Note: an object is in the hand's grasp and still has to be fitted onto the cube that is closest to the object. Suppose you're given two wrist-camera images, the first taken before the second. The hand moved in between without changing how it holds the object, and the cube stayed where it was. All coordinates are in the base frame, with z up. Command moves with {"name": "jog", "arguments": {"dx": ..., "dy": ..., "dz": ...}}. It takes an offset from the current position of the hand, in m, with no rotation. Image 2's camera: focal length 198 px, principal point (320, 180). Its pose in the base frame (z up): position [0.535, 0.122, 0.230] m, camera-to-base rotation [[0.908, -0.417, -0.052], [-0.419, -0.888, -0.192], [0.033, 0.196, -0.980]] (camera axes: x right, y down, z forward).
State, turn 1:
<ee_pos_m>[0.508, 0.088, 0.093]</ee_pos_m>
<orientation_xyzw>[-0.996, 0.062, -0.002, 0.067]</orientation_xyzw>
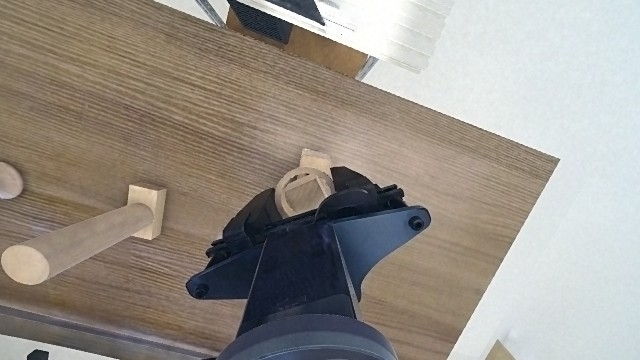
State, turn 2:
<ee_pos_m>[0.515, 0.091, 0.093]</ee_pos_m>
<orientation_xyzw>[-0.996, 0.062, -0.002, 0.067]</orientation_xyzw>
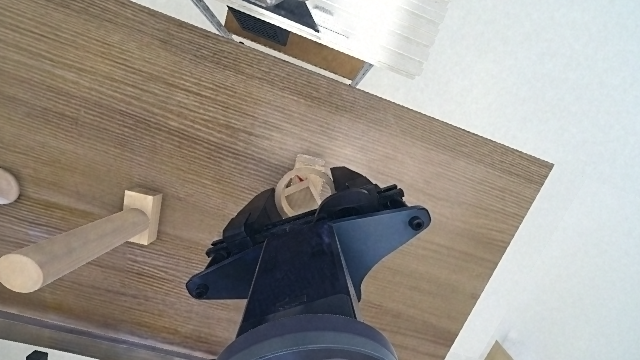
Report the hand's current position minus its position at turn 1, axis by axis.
[0.007, 0.003, 0.000]
